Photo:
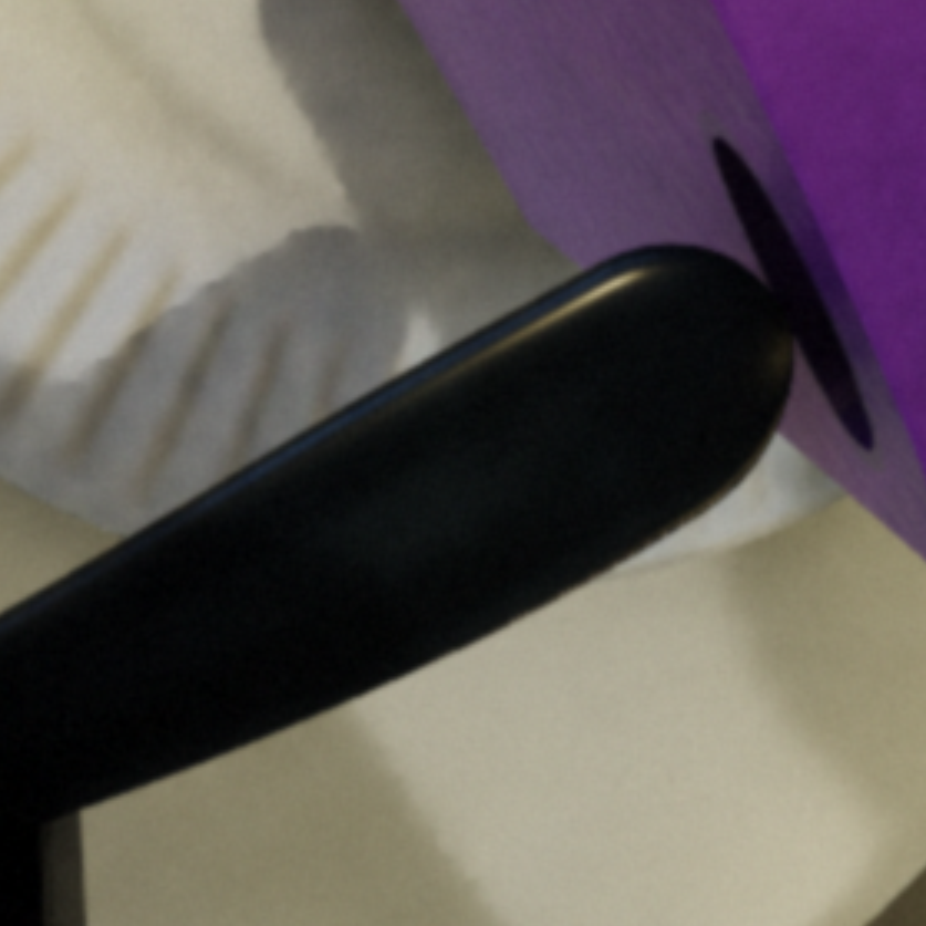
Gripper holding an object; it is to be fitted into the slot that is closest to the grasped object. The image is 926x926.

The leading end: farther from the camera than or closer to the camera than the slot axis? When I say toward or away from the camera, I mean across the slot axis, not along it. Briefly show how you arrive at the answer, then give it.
Leading end at (781,313), slot at (798,301)
Gap along the axis ≈ 0.9 mm
Pushed straight in, it lands at (792,305)
Its miss has a component of 7.5 px farther from the camera
Scale that way ≈ 3.95 px/mm
Offset = 7.5 / 3.95 = 1.9 mm
=> Farther

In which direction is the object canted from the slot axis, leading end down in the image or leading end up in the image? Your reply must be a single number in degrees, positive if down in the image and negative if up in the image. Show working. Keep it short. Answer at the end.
Leading end at (781,313)
50 mm back along its center line: (99,693)
If it were straight, that would be at (121,741)
The difference has a component of 52.9 px up in the image
At about 15.27 px/mm, that's 52.9 / 15.27 = 3.5 mm
Its tail end leans asin(3.5 / 50) = 4° that way, so its leading end points down in the image
=> 4

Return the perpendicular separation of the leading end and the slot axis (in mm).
1.9 mm
